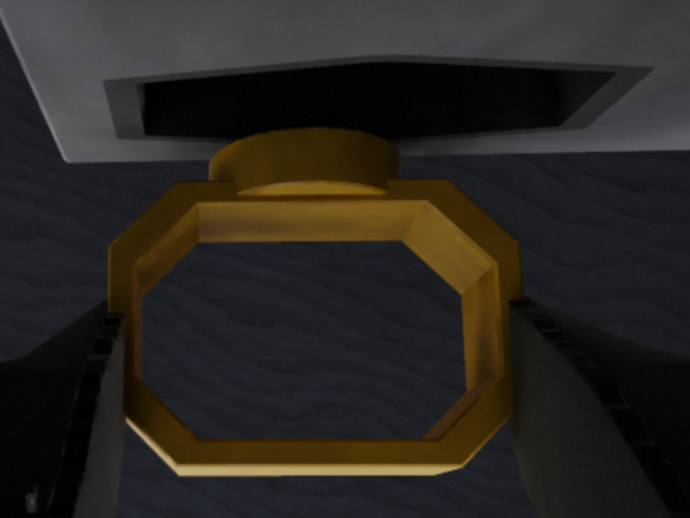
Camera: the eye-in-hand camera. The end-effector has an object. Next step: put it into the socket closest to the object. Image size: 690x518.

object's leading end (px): (303, 162)
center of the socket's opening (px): (361, 106)
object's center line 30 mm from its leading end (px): (309, 396)
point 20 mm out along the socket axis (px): (368, 275)
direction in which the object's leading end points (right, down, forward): [0.00, -0.98, 0.20]
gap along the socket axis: 3.2 mm
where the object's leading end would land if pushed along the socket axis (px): (302, 137)
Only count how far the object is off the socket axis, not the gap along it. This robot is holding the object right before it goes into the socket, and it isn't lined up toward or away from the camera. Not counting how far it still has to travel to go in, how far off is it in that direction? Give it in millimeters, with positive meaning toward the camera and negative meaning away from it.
-10.6 mm
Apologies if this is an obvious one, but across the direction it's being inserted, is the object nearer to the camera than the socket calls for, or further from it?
further
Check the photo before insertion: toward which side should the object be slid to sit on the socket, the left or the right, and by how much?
The right, 7.2 mm
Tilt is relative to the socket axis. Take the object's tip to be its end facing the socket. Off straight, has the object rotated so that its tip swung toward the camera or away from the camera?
Away from the camera
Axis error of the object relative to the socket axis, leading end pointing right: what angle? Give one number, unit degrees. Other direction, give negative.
0
